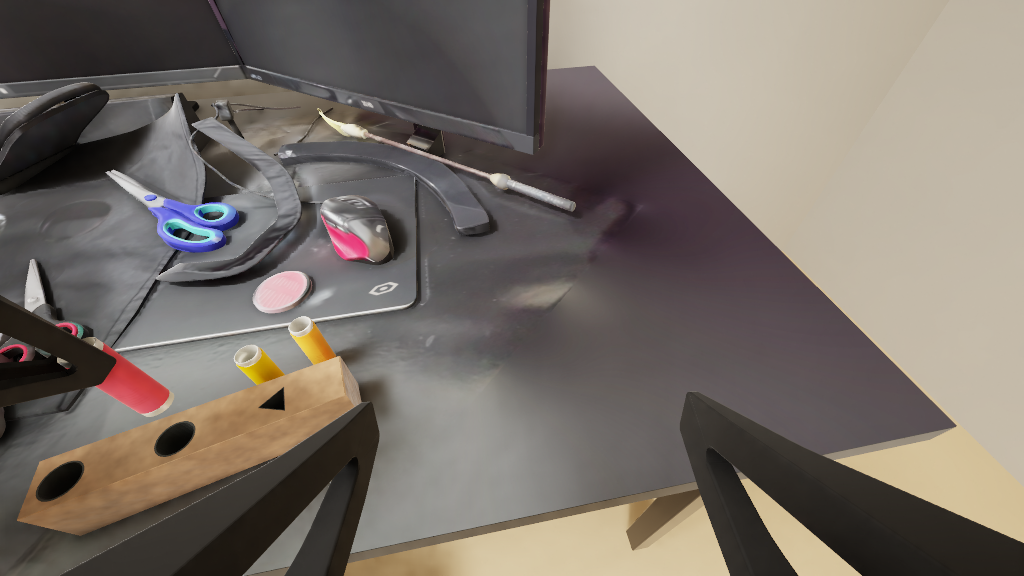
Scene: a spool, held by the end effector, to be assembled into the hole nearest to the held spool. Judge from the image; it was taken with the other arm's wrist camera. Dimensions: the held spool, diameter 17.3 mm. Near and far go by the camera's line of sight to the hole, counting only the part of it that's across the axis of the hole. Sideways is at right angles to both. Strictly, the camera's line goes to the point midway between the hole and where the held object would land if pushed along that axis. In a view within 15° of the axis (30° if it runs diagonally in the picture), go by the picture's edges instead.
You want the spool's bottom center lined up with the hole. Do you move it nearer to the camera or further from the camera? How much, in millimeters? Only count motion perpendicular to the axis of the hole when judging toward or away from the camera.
further, 1.1 mm
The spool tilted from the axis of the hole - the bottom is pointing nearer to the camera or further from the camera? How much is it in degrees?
nearer, 3°
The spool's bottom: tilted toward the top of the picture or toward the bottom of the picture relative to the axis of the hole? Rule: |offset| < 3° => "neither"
neither
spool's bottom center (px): (159, 404)
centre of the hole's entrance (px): (175, 438)
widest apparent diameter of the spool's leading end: 37 px
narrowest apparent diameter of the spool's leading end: 18 px
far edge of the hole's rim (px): (164, 431)
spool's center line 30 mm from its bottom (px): (120, 378)
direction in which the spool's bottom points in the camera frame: [0.07, 0.70, 0.71]
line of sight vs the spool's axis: 52°
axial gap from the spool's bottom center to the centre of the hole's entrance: 30.4 mm
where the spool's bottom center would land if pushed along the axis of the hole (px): (190, 424)
